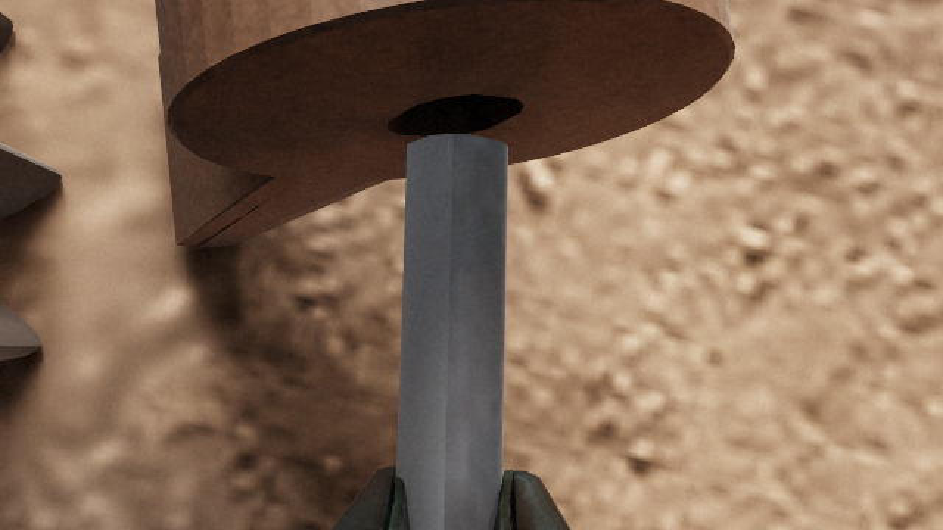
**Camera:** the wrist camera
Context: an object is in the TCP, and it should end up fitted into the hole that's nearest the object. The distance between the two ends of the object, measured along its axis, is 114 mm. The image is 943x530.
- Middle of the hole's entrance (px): (455, 117)
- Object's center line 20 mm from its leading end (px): (453, 311)
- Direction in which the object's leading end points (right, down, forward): [0.02, -0.99, 0.11]
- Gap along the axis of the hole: 2.8 mm
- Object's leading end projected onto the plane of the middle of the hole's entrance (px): (454, 125)
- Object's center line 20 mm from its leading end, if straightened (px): (478, 309)
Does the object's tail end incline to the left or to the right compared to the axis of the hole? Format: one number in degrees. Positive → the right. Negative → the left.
-9
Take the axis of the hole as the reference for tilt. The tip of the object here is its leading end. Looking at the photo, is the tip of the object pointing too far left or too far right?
It's pointing too far right.
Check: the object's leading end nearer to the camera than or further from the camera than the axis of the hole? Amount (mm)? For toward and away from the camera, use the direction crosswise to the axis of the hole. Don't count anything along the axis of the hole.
3.3 mm further
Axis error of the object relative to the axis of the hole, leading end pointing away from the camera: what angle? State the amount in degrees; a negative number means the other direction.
+1
